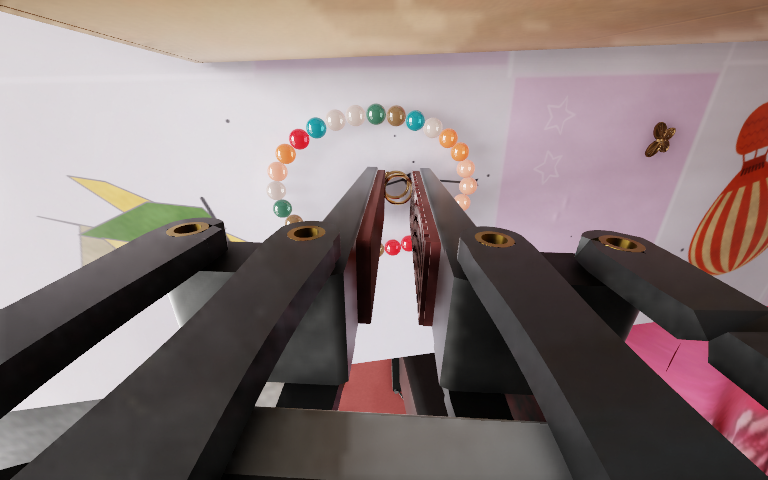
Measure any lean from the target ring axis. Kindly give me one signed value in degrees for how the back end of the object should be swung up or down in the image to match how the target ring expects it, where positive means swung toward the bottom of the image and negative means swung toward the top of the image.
+11°

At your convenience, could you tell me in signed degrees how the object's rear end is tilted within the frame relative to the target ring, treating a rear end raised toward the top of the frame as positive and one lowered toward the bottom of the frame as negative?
+11°

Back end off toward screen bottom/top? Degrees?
Toward screen top, 11°

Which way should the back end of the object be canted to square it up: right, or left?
It should be canted right.
